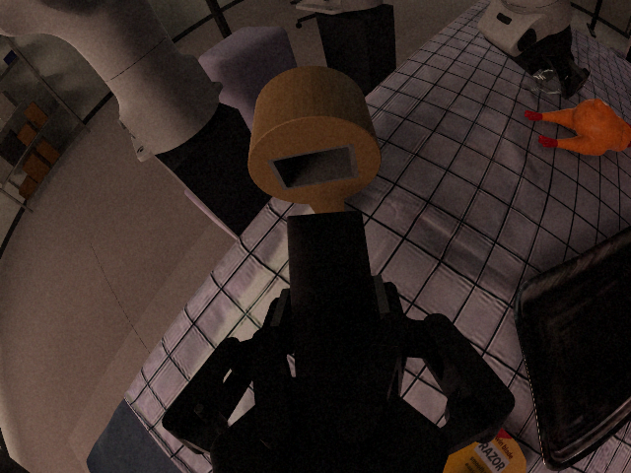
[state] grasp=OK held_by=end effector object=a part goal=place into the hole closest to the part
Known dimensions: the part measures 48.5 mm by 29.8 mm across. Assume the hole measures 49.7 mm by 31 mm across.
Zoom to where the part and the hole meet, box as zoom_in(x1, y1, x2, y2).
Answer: zoom_in(170, 90, 500, 420)
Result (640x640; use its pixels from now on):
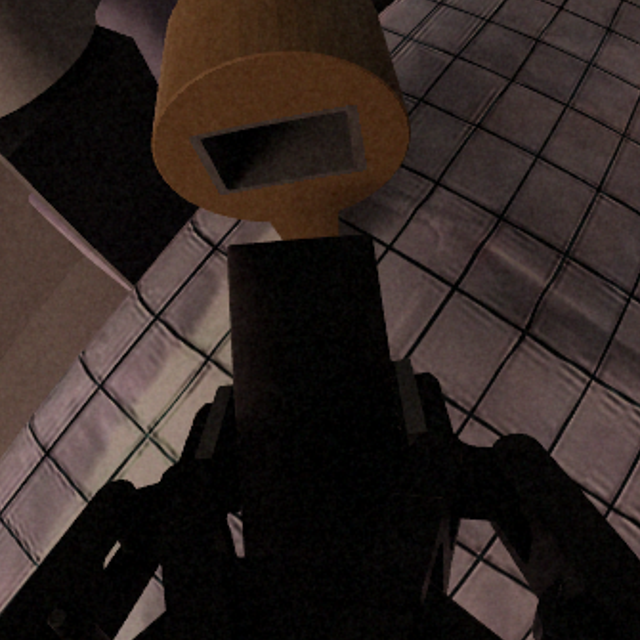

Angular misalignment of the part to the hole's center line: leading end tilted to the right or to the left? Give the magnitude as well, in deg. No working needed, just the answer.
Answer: 1° left

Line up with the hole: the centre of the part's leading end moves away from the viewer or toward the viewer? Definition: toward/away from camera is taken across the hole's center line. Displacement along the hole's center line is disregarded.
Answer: toward

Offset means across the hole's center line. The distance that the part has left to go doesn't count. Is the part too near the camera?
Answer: No

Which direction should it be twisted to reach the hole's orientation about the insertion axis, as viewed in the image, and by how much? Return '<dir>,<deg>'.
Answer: counterclockwise,9

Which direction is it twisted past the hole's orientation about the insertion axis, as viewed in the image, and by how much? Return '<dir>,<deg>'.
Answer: clockwise,9

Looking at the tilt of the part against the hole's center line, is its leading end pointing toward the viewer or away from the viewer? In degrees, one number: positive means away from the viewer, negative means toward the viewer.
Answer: 0

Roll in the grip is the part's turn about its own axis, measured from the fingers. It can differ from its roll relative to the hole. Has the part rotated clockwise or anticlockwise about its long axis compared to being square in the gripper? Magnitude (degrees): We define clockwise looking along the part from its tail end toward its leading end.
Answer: 10° clockwise

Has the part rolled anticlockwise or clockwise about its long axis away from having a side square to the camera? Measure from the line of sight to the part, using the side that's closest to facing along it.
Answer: clockwise

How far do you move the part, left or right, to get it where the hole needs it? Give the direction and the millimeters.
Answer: 3 mm left

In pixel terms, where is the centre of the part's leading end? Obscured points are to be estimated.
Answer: (300, 258)

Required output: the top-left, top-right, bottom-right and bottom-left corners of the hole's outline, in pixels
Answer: (200, 138), (347, 110), (357, 168), (227, 190)

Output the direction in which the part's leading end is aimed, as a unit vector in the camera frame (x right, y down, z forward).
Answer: [-0.07, -0.90, 0.43]

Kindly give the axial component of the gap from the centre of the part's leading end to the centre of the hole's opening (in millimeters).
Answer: 31

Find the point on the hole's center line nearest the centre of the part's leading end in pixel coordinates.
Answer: (288, 227)
